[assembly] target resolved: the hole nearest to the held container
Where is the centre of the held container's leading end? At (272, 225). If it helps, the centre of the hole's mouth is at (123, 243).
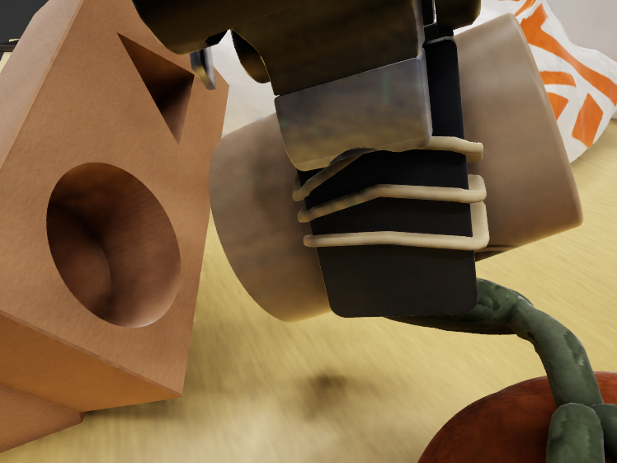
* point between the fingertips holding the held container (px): (412, 248)
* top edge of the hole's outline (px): (89, 162)
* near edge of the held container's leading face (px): (222, 250)
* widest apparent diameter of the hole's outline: 174 px
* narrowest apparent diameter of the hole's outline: 122 px
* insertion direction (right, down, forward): [-0.80, 0.26, 0.54]
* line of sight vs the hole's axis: 46°
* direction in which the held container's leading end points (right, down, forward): [-0.78, 0.27, 0.56]
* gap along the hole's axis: 42 mm
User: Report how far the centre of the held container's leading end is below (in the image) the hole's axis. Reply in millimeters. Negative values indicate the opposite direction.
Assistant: 9
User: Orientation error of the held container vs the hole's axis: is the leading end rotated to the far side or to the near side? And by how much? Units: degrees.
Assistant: far side, 1°
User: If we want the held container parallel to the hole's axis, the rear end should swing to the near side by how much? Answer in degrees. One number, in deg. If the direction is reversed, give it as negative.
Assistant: -1
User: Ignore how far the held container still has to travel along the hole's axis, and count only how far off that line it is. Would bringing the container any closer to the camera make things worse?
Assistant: No
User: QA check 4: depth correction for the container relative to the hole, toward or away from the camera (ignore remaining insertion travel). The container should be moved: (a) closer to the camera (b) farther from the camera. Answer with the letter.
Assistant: a
